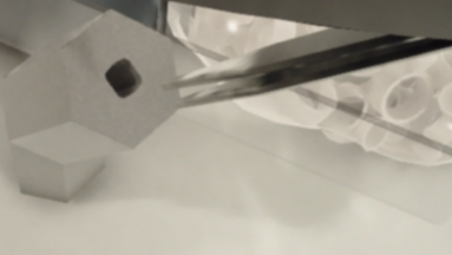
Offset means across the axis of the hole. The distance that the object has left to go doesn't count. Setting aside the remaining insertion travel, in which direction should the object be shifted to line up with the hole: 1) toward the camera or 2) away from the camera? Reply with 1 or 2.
2
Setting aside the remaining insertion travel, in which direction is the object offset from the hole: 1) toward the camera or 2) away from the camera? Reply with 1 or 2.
1
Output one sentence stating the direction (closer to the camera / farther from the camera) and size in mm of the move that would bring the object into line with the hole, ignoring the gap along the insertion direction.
Move it 7.6 mm farther from the camera.
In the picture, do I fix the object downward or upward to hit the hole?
Fix it upward in the picture.
